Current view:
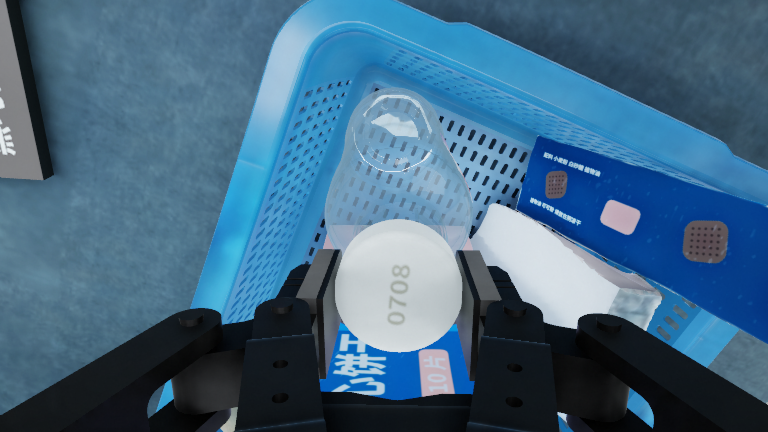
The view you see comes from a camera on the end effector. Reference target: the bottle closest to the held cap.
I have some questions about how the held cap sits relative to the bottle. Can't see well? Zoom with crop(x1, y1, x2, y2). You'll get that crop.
crop(270, 140, 490, 360)
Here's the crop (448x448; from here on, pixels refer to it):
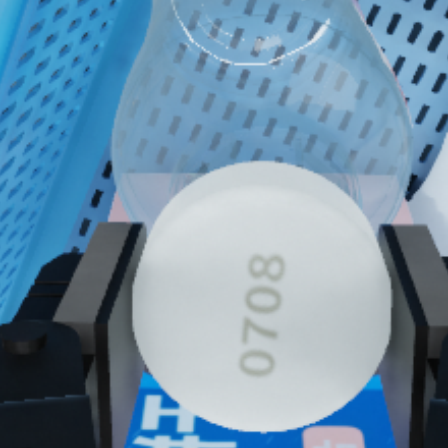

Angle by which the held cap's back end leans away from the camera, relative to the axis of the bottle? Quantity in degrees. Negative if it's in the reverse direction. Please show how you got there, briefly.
If it were straight, the held cap would be seen about 30° from end-on
It's seen about 20° from end-on
Its back end leans 30 - 20 = 10° closer to the camera, so its leading end points farther from the camera
Answer: -10

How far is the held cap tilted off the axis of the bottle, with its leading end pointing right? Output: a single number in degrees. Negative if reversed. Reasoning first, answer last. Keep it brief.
Leading end at (261, 274)
10 mm back along its center line: (261, 298)
If it were straight, that would be at (262, 309)
The difference has a component of 0.6 px left
At about 7.05 px/mm, that's 0.6 / 7.05 = 0.1 mm
Its back end leans asin(0.1 / 10) = 1° that way, so its leading end points right
Answer: 1

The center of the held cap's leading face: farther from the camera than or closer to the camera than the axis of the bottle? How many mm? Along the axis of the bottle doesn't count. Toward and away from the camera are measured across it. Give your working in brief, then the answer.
Leading end at (261, 274), bottle at (265, 239)
Gap along the axis ≈ 16.1 mm
Pushed straight on, it lands at (260, 224)
Its miss has a component of 14.5 px closer to the camera
Scale that way ≈ 5.35 px/mm
Offset = 14.5 / 5.35 = 2.7 mm
Answer: 2.7 mm closer

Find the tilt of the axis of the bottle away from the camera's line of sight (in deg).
28

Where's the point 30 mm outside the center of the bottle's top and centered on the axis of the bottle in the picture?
(269, 341)

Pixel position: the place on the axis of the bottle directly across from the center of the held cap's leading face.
(267, 289)
